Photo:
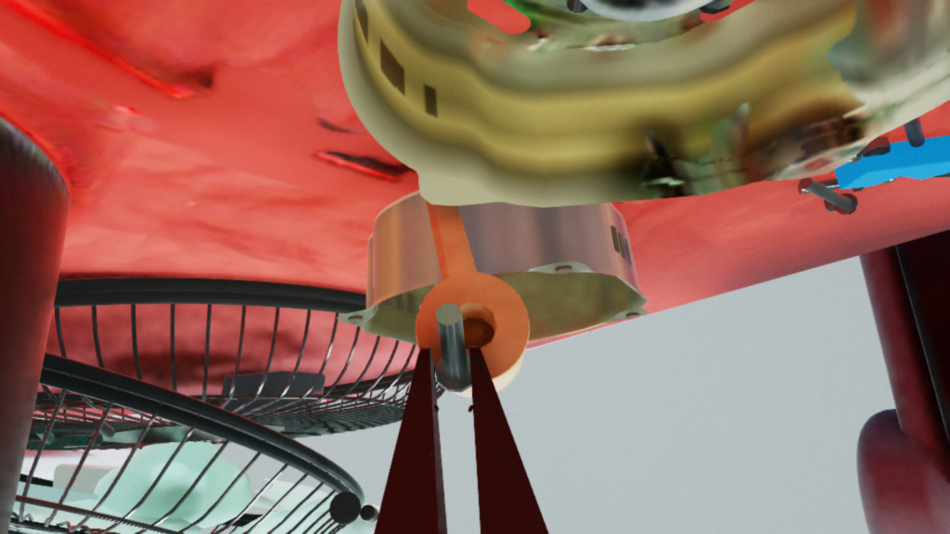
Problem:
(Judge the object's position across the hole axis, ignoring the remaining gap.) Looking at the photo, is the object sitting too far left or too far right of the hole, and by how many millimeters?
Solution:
Too far left, 2 mm
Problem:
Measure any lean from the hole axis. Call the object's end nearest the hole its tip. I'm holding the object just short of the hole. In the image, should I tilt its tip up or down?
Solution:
Up
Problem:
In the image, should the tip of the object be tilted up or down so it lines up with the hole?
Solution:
up
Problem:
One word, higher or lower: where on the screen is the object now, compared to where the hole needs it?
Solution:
lower
